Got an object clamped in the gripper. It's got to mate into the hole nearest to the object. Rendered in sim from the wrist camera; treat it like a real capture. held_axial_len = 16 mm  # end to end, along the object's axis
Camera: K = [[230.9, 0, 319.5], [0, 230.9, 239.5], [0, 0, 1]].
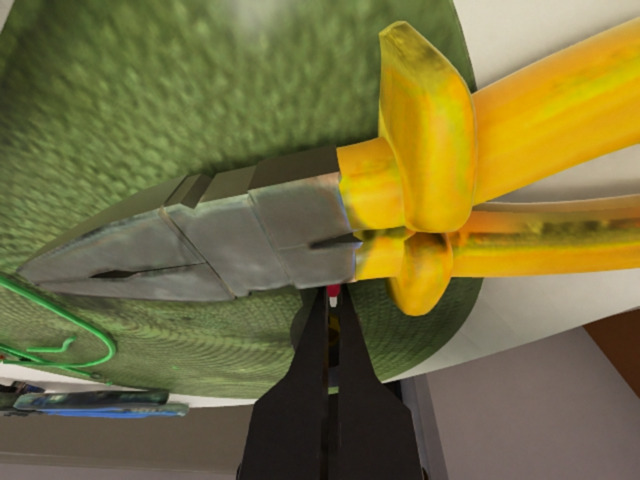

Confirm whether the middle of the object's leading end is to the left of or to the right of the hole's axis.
Right

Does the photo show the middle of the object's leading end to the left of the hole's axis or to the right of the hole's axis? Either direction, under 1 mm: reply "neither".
Right

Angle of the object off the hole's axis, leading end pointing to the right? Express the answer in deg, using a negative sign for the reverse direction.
-1

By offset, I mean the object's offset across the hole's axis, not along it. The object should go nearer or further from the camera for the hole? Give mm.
Nearer, 6.8 mm.

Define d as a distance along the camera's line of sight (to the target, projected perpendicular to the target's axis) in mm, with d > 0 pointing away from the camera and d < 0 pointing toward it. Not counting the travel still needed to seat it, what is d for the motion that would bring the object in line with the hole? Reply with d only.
-6.8

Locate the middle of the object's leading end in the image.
(333, 304)

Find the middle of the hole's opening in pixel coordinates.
(325, 328)

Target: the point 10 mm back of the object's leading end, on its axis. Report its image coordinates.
(332, 290)

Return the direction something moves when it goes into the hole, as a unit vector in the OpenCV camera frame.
[0.09, 0.71, 0.70]

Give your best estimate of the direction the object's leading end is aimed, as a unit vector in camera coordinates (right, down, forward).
[0.06, 0.66, 0.75]

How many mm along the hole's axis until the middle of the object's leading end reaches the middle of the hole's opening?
2.4 mm

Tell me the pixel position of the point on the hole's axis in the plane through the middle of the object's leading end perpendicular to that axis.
(325, 325)

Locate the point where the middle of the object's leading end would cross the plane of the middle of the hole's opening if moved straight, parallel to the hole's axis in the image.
(333, 308)

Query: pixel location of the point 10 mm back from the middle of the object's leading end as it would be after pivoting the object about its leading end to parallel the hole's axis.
(331, 288)
